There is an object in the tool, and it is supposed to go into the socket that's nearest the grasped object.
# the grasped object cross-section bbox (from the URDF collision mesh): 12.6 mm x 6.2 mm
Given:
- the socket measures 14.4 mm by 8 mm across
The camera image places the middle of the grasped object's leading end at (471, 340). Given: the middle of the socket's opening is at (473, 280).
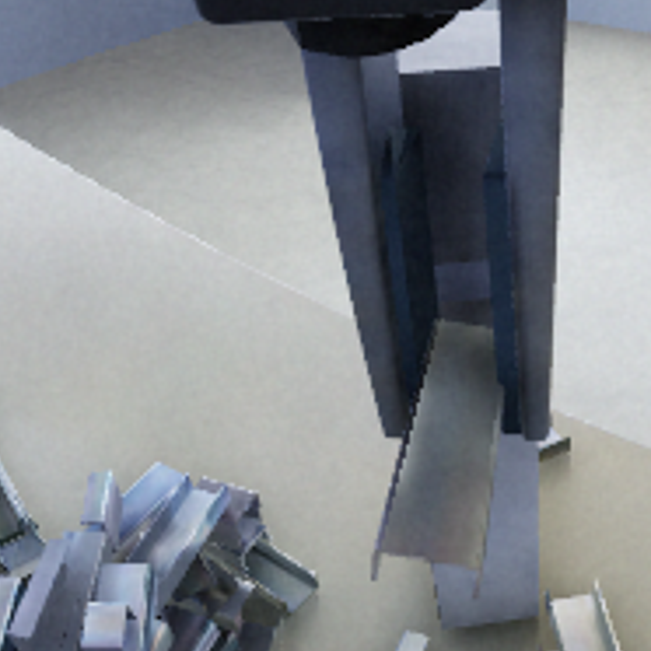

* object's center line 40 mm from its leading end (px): (436, 522)
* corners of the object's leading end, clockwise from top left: (434, 318), (512, 331), (506, 362), (430, 349)
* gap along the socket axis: 16.5 mm
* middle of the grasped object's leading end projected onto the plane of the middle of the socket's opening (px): (459, 286)
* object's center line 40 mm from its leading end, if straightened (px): (515, 527)
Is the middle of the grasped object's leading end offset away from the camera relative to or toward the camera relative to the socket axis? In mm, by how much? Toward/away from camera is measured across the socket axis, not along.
away, 0.4 mm
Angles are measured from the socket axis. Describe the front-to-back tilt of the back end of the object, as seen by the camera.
Leaning toward the camera
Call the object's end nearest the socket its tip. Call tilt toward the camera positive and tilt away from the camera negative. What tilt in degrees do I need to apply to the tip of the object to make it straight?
+4.4°
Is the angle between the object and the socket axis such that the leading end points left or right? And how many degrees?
right, 13.3°
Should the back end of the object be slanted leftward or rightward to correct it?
It should be slanted rightward.
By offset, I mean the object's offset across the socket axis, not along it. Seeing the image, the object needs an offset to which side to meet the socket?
The right
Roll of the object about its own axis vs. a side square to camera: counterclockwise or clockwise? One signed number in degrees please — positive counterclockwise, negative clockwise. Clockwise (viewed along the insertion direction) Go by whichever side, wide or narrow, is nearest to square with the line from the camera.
2.0
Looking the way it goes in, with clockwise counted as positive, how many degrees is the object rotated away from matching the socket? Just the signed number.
+9.7
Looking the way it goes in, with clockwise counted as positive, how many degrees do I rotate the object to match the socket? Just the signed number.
-9.7
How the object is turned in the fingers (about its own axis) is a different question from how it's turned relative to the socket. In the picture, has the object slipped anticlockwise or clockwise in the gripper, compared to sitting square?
clockwise
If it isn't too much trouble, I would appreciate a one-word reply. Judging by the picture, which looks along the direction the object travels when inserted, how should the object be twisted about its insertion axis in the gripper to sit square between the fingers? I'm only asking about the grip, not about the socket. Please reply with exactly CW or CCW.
CCW
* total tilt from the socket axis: 14.0°
